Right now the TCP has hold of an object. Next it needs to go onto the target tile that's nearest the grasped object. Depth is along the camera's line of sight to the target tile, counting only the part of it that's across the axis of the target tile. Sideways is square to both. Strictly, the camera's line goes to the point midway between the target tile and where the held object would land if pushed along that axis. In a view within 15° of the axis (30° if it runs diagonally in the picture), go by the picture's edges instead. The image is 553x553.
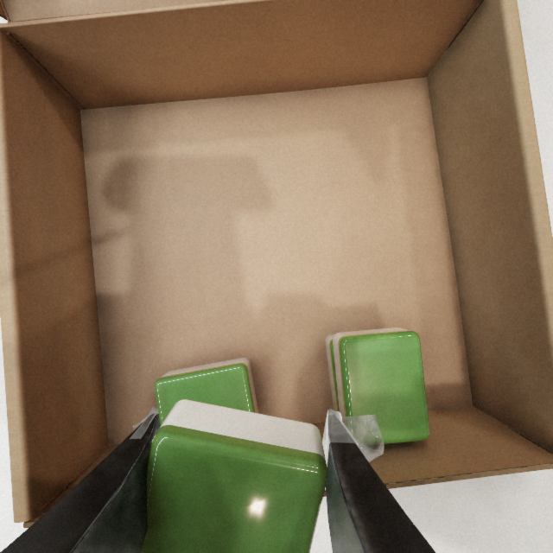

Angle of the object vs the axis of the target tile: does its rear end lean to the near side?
no

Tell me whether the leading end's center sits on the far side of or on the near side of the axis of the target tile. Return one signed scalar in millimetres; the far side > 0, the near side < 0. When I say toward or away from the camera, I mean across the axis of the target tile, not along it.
-10.1

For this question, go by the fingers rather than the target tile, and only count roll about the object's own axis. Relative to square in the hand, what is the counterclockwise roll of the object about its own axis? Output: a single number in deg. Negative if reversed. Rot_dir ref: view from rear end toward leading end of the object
-12

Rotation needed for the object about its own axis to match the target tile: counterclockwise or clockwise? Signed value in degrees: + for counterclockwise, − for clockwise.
21

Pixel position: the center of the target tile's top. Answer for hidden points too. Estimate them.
[204, 408]

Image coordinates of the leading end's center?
[239, 459]

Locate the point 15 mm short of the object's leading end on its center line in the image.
[232, 494]

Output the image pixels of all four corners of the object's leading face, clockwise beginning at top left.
[178, 395], [320, 423], [298, 521], [160, 494]

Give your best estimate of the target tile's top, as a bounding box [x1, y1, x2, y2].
[152, 364, 257, 452]

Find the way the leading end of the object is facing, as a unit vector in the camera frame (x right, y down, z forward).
[0.01, -0.11, 0.99]

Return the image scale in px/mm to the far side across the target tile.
2.2

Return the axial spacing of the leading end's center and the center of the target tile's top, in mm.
56.1

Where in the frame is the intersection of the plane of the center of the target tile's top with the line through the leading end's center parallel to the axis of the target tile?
[251, 404]
